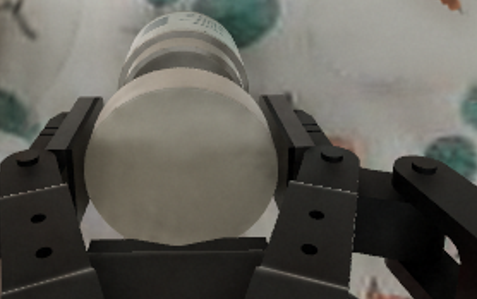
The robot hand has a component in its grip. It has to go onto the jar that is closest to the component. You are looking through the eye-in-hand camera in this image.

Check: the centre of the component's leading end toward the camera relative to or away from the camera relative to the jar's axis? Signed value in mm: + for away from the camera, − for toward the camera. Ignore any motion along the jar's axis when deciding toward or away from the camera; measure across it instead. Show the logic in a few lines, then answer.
Leading end at (181, 150), jar at (182, 106)
Gap along the axis ≈ 28.4 mm
Pushed straight on, it lands at (182, 111)
Its miss has a component of 4.7 px away from the camera
Scale that way ≈ 2.75 px/mm
Offset = 4.7 / 2.75 = 1.7 mm
Answer: 1.7
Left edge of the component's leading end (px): (91, 148)
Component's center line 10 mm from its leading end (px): (181, 170)
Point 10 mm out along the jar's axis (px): (182, 118)
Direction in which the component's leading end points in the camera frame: [-0.01, -0.31, 0.95]
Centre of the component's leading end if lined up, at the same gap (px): (181, 144)
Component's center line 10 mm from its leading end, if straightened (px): (181, 168)
